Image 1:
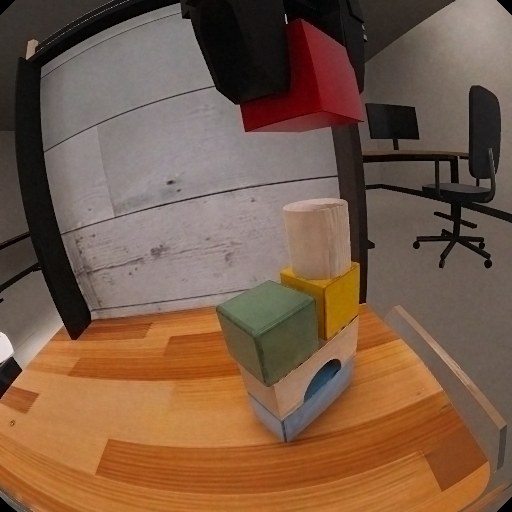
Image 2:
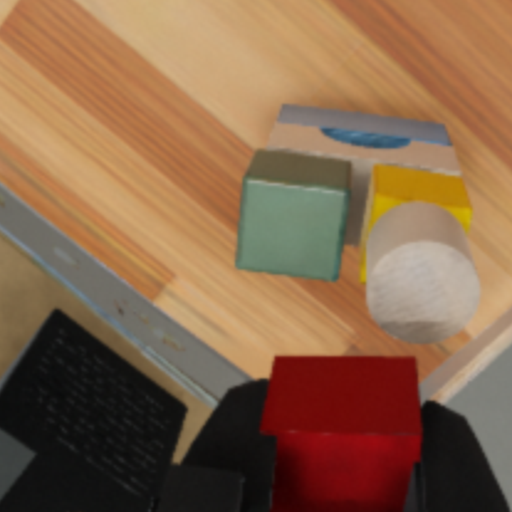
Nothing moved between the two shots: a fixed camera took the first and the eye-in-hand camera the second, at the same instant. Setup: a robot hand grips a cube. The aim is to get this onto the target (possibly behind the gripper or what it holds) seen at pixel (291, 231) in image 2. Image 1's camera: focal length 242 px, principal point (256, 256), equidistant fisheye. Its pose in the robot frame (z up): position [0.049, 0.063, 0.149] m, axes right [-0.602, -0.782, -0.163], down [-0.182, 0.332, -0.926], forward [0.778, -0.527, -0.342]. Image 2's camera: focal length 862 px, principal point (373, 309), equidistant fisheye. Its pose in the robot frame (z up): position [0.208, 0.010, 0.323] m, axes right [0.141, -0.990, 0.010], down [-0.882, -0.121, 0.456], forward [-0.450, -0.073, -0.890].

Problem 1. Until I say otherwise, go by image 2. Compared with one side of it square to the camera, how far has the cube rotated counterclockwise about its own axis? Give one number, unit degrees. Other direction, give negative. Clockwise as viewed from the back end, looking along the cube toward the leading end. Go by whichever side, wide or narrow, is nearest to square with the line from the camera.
2.8
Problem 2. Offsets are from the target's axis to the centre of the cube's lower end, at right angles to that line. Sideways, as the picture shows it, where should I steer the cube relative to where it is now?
Further left
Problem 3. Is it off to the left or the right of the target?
right
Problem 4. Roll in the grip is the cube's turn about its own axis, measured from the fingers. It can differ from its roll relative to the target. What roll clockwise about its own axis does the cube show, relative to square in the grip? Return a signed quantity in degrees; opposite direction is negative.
-7.6
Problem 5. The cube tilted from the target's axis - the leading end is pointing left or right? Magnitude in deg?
Right, 0.6°
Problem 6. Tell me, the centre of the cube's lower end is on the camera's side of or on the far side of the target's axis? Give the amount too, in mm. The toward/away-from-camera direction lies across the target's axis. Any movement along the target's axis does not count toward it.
Far side, 16 mm
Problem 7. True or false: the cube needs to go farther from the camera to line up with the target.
False
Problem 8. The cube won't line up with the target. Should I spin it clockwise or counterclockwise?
Spin it 7.7° clockwise.
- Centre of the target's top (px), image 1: (263, 301)
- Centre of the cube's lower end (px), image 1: (308, 124)
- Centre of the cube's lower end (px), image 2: (345, 410)
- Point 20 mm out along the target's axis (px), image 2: (285, 260)
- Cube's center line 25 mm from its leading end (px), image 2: (341, 479)
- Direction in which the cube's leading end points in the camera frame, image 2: [0.00, -0.46, 0.89]
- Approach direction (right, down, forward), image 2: [-0.01, -0.46, 0.89]
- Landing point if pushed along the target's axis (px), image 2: (349, 290)
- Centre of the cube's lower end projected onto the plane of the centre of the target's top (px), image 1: (325, 292)
